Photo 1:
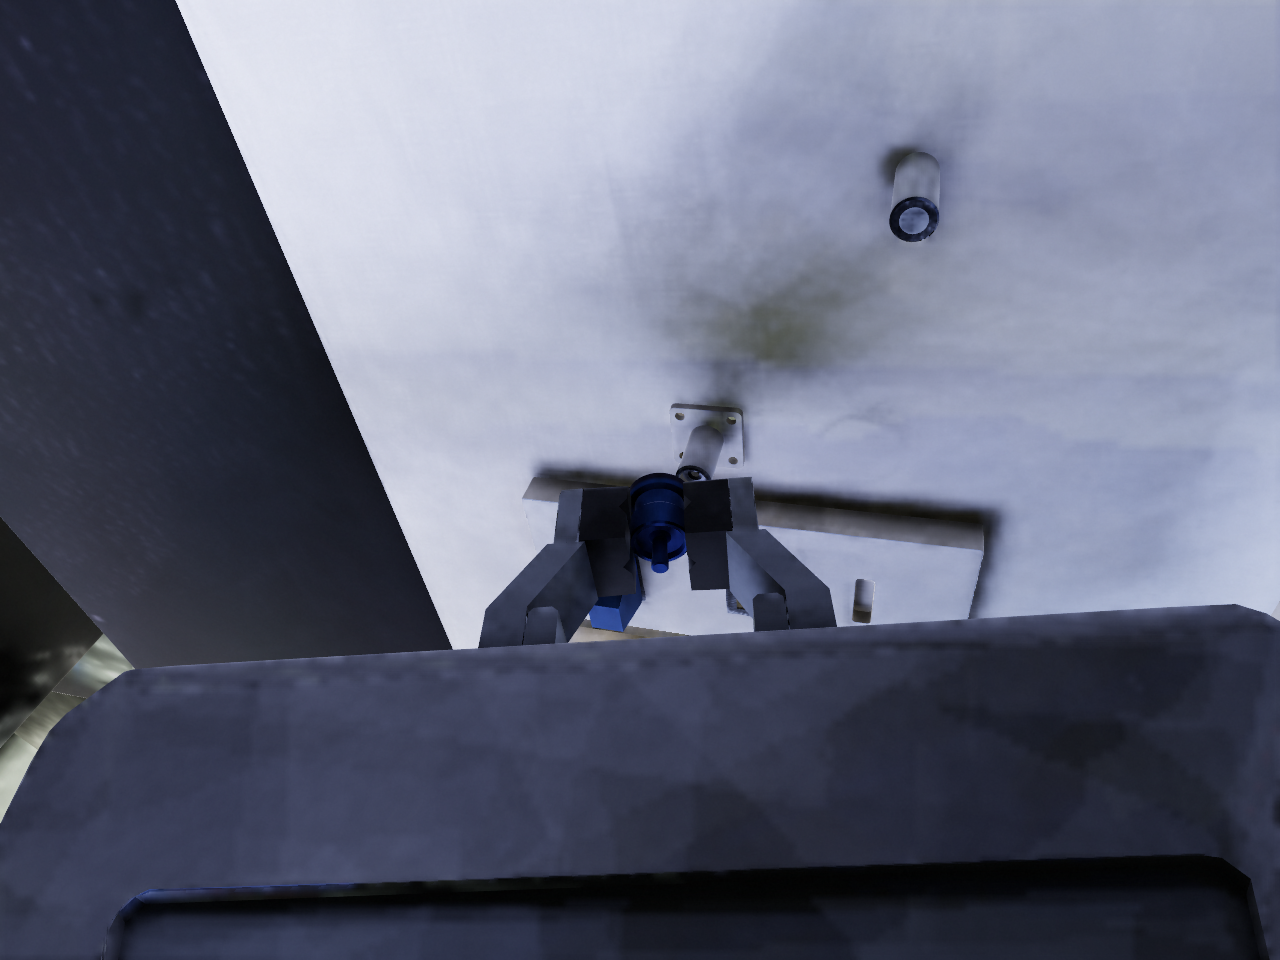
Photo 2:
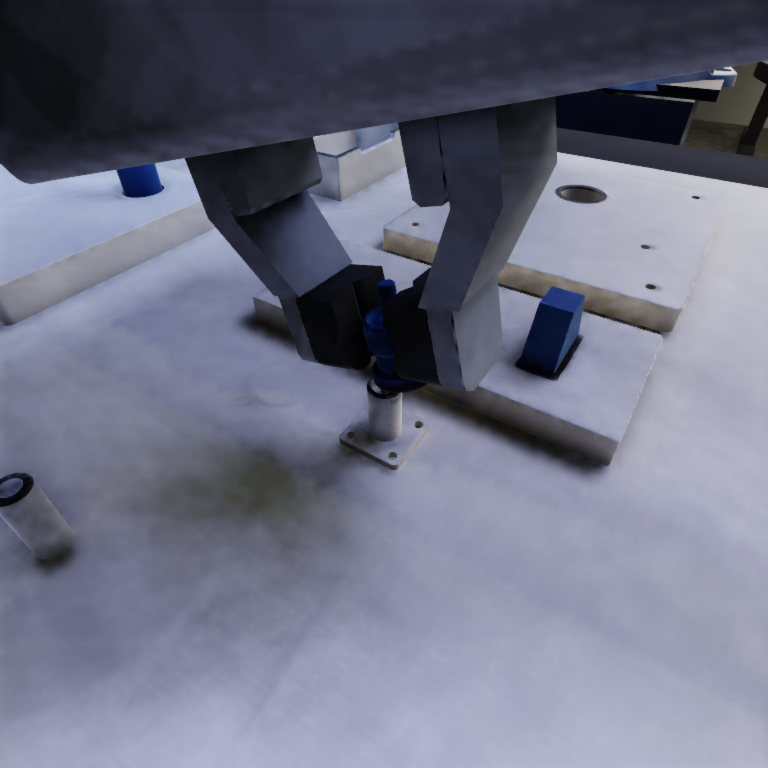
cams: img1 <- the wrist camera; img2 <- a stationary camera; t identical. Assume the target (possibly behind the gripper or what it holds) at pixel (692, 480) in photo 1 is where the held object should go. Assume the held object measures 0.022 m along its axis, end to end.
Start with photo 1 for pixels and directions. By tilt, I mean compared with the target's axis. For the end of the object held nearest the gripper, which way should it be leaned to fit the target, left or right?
left
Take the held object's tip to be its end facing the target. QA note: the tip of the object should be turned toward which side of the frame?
Right
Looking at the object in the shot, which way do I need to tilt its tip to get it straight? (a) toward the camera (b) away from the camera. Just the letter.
a
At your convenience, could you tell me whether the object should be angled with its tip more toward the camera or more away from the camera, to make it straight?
Toward
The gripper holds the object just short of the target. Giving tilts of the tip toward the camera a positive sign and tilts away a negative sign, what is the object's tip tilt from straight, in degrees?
-3.6°
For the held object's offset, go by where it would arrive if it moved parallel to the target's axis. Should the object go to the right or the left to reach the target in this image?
The right
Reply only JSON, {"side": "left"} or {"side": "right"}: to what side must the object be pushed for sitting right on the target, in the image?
{"side": "right"}
